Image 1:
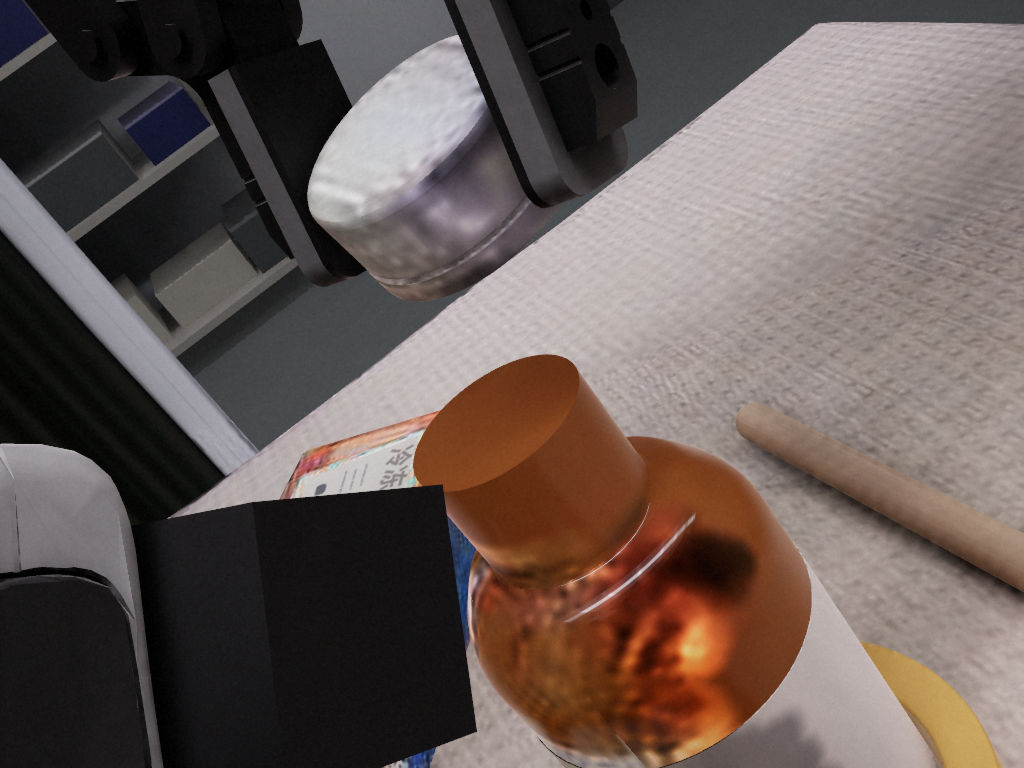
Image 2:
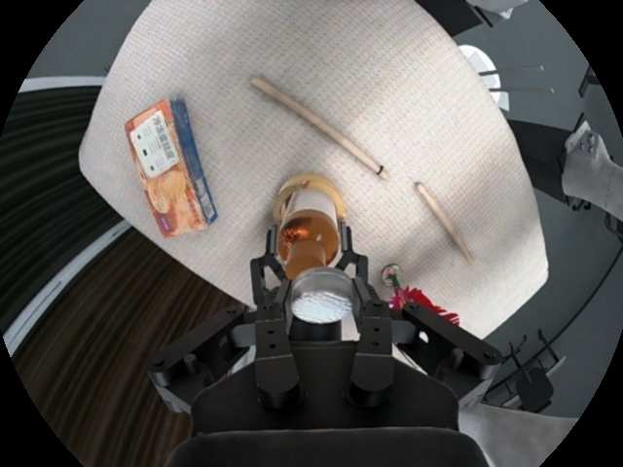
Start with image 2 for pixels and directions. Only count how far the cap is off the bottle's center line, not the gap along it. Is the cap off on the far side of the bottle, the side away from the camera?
No

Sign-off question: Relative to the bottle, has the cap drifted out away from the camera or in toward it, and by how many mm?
In toward the camera, 13.5 mm

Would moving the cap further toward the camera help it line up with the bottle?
No

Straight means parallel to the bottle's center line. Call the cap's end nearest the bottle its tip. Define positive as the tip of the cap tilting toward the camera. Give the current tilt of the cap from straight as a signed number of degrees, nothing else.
12

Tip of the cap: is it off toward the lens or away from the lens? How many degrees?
Toward the lens, 12°

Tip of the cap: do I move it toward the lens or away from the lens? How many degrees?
Away from the lens, 12°

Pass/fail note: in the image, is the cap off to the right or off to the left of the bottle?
Off to the right
